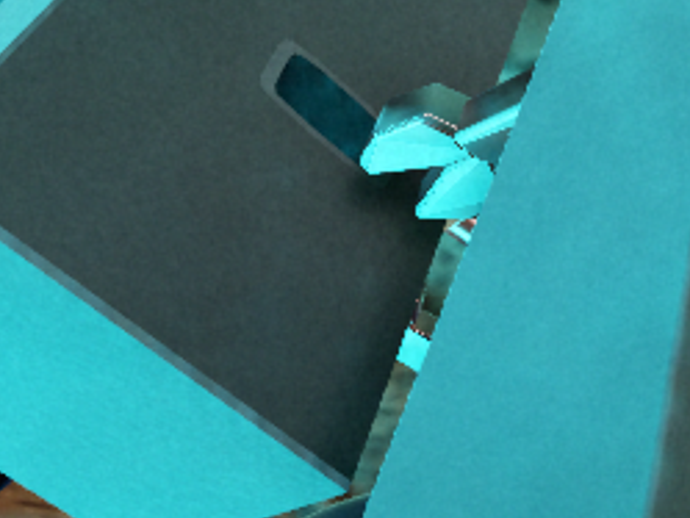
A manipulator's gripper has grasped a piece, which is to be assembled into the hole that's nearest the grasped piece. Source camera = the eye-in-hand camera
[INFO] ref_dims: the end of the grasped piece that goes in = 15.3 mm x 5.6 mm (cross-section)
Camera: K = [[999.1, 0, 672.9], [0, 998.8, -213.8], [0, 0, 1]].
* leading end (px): (396, 176)
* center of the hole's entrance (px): (335, 113)
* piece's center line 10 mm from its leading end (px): (465, 143)
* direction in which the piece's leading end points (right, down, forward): [-0.80, 0.47, 0.37]
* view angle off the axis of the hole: 44°
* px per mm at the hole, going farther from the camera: 6.9
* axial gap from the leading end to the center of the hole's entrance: 9.1 mm
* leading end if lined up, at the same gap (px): (390, 84)
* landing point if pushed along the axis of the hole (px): (337, 203)
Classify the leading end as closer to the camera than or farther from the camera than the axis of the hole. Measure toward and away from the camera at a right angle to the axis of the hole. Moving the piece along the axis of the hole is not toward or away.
closer
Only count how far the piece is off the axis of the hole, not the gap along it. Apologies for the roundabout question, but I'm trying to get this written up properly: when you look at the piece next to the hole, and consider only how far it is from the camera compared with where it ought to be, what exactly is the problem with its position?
It's too close to the camera
